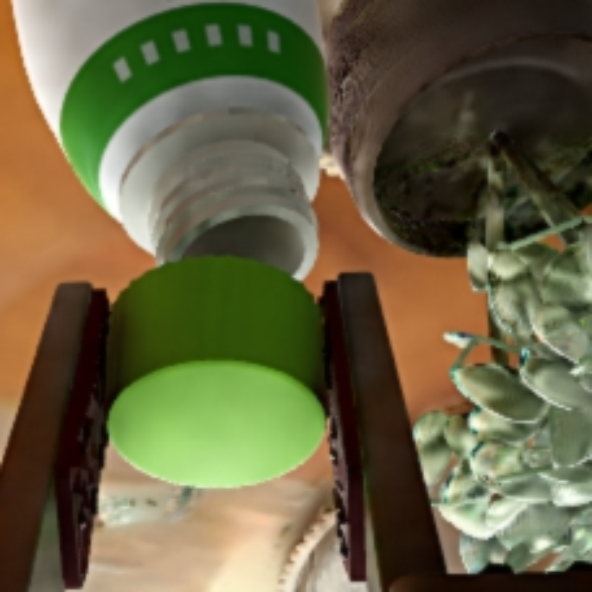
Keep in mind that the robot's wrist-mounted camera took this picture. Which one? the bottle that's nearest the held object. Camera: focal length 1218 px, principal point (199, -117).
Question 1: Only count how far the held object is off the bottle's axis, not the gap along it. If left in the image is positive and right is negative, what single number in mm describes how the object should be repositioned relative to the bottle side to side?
-6.6 mm
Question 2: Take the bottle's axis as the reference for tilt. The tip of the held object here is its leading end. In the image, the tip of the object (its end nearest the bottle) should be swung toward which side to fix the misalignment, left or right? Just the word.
left
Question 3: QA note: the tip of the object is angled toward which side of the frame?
Right
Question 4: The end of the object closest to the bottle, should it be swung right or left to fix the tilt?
It should be swung left.
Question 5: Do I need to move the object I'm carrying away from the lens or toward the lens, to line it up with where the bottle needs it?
I need to move it away from the lens.
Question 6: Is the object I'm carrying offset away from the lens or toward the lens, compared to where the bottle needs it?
It's offset toward the lens.
